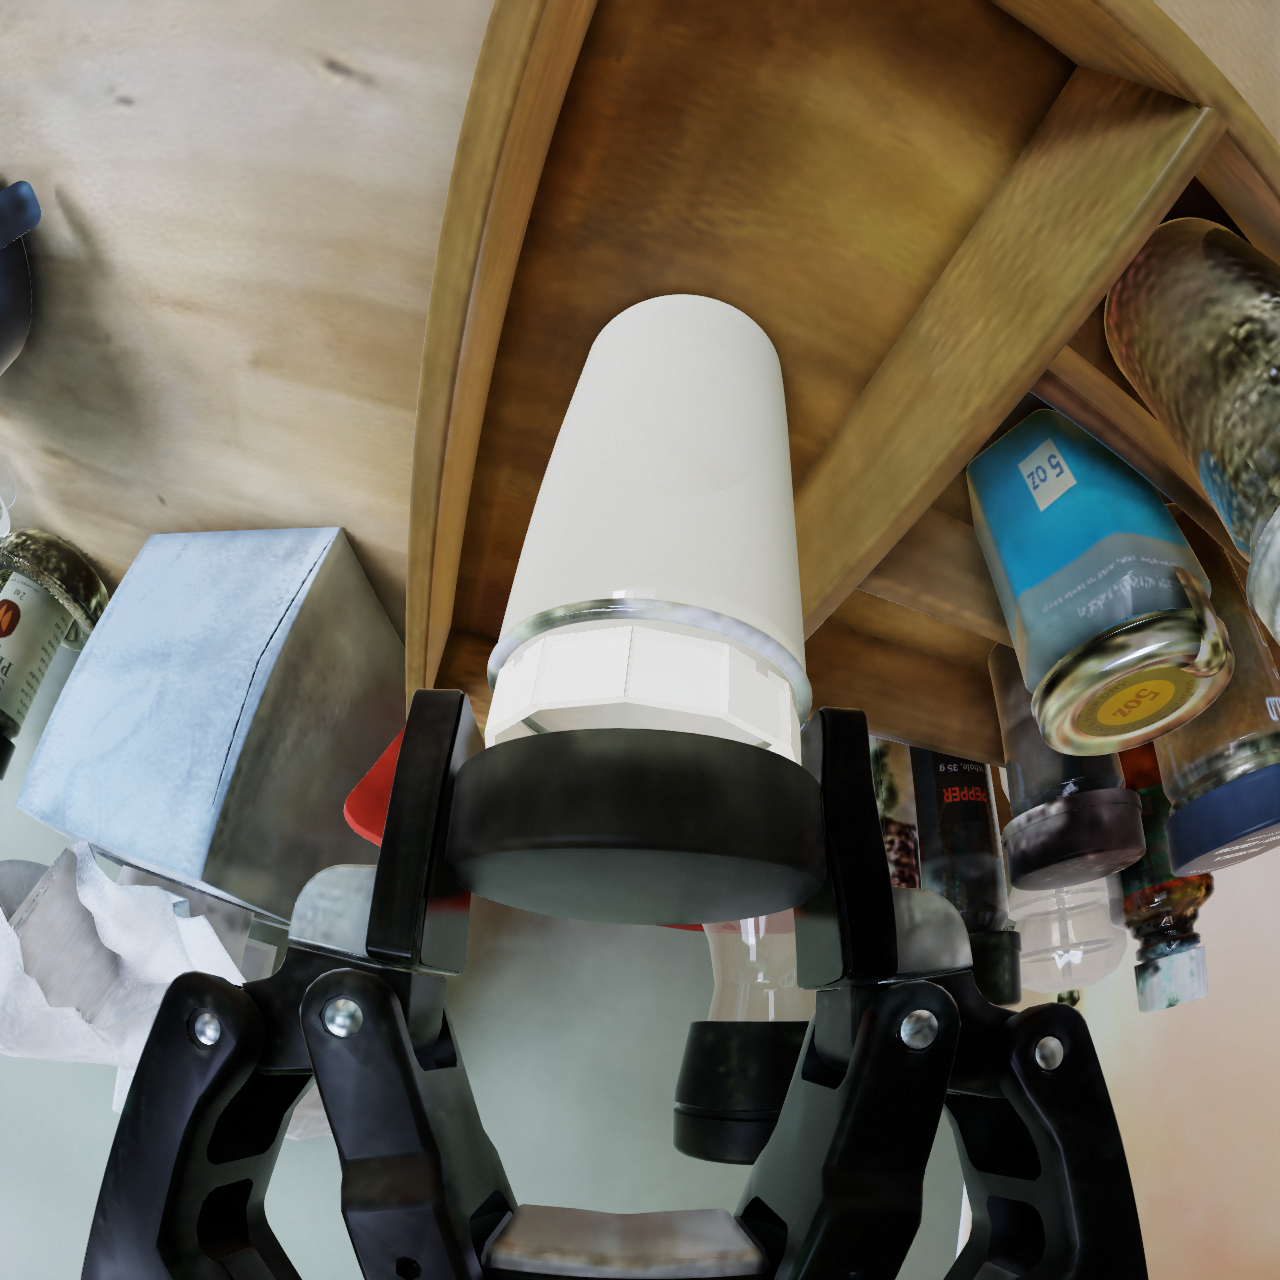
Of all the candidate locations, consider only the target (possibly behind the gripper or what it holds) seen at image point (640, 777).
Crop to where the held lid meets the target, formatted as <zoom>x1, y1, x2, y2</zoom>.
<zoom>390, 510, 1020, 1140</zoom>
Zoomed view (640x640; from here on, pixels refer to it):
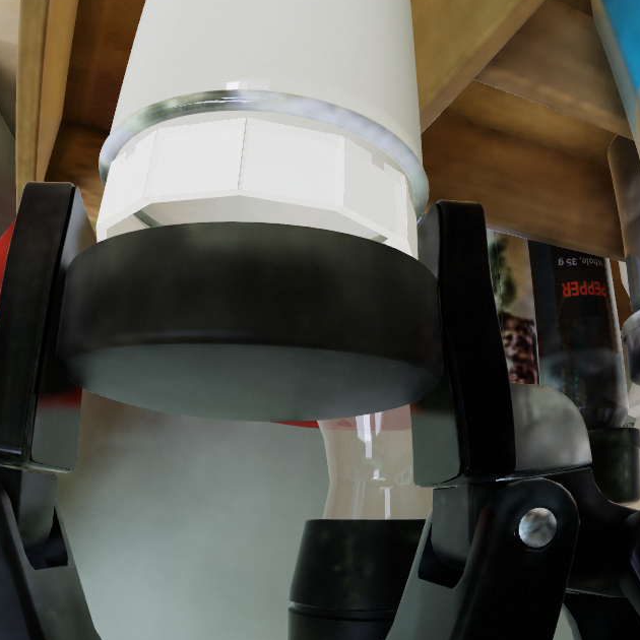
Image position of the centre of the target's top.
[254, 271]
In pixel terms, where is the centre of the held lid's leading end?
[251, 299]
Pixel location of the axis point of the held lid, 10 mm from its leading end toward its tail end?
[249, 369]
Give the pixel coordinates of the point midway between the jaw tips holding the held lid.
[254, 207]
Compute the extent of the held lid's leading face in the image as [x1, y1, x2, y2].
[67, 218, 437, 347]
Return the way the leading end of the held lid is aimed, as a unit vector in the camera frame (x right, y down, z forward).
[0.03, -0.82, 0.57]
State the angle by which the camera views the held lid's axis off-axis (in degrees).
70
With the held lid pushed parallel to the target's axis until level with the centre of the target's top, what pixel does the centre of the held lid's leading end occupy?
[254, 276]
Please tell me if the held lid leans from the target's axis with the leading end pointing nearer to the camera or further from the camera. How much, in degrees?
1° nearer
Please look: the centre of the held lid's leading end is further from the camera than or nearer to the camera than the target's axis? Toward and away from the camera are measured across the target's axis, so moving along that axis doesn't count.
further
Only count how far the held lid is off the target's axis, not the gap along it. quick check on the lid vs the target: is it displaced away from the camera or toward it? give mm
away from the camera, 1.8 mm
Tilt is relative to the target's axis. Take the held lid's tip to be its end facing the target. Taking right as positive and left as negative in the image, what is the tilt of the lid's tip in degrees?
-4°
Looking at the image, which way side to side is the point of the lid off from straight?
Left
